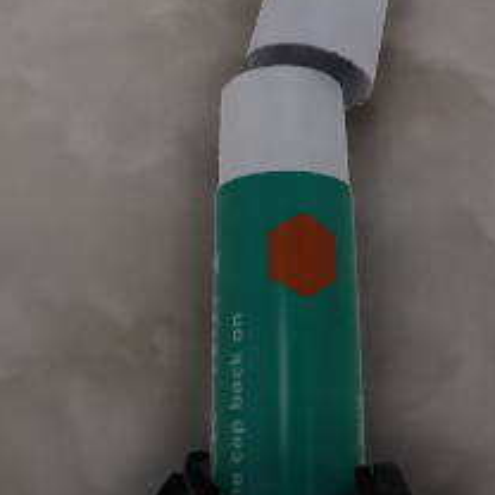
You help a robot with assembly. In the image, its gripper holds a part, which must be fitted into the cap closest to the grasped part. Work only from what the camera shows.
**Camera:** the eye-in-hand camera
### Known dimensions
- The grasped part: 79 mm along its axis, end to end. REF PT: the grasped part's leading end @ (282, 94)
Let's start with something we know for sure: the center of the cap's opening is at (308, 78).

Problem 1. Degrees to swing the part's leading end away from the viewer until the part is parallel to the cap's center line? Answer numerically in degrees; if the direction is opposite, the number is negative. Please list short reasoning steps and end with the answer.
If it were straight, the part would be seen about 63° from end-on
It's seen about 62° from end-on
Its tail end leans 63 - 62 = 1° toward the viewer, so its leading end points away from the viewer
Answer: -1
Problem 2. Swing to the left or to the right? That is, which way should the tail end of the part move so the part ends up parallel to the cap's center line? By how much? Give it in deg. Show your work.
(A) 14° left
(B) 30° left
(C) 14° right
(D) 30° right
Leading end at (282, 94)
50 mm back along its center line: (287, 445)
If it were straight, that would be at (193, 434)
The difference has a component of 94.2 px to the right
At about 8.0 px/mm, that's 94.2 / 8.0 = 11.8 mm
Its tail end leans asin(11.8 / 50) = 14° that way, so its leading end points to the left
Answer: A
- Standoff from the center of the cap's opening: 3.3 mm
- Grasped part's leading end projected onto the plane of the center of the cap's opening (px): (286, 75)
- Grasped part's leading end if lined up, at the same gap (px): (303, 97)
